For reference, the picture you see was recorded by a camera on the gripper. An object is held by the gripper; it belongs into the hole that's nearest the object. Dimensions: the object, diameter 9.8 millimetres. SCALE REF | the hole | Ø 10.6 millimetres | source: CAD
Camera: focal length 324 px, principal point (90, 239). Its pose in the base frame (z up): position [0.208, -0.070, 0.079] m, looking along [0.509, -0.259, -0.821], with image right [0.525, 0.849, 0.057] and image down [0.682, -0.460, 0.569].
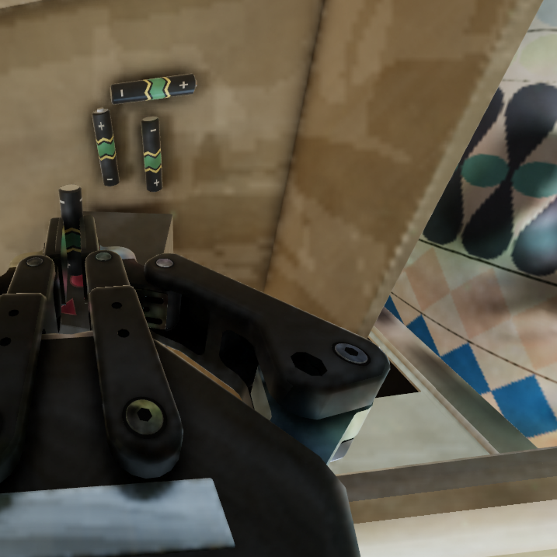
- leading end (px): (76, 273)
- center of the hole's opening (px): (82, 278)
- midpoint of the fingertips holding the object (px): (73, 236)
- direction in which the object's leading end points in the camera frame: [0.05, 0.88, 0.47]
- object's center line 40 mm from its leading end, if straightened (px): (58, 201)
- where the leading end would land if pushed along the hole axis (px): (77, 276)
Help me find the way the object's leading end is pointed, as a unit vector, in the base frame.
[0.87, -0.49, 0.11]
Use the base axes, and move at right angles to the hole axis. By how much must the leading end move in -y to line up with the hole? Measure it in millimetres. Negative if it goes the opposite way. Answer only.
-2
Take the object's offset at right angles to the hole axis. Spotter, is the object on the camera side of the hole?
No
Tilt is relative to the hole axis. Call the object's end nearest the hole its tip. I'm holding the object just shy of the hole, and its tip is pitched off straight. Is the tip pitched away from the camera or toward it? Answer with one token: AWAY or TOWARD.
TOWARD
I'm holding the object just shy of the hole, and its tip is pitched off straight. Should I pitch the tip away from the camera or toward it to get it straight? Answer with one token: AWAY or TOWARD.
AWAY
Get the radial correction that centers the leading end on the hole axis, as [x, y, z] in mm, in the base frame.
[0.9, 2.1, 1.7]
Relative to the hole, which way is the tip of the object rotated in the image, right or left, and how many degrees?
Left, 8 degrees
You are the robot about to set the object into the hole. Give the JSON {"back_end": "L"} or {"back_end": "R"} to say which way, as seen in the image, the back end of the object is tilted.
{"back_end": "R"}
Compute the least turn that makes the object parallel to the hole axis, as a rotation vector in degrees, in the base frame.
[3, 6, 7]
